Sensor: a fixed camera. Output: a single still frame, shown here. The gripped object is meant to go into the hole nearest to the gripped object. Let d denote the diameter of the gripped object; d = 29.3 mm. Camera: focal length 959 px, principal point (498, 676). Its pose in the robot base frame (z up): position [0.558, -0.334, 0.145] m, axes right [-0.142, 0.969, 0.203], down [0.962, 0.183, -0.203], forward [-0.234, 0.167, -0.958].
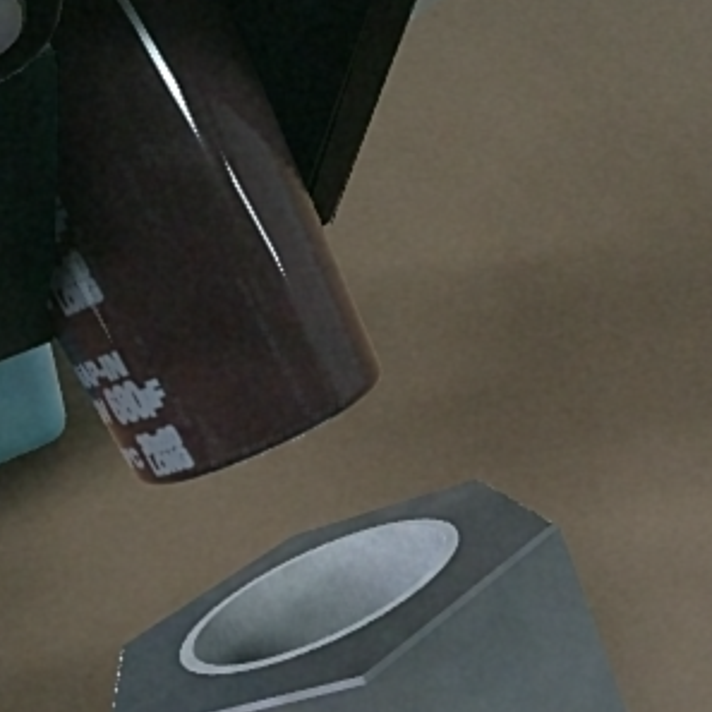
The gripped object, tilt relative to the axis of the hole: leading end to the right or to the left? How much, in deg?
0°
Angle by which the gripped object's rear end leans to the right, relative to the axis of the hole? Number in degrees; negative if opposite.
0
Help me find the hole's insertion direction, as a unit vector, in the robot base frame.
[0.64, 0.57, -0.52]
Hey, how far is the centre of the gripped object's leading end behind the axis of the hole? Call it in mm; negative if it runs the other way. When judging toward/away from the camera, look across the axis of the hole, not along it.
3.0
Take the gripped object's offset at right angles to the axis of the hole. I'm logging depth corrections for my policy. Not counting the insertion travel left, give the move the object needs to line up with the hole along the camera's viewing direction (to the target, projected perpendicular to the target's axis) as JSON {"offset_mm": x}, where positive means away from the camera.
{"offset_mm": -3.0}
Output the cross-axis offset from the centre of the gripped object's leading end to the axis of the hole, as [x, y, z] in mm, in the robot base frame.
[3.0, -1.4, 2.2]
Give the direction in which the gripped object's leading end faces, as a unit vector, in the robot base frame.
[0.63, 0.57, -0.53]
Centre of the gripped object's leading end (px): (264, 429)
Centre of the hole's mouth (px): (319, 589)
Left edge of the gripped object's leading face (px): (141, 485)
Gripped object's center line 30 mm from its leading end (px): (120, 139)
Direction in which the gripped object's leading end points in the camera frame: [0.35, 0.82, 0.46]
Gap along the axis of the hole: 18.4 mm
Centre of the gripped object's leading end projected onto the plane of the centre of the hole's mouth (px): (335, 573)
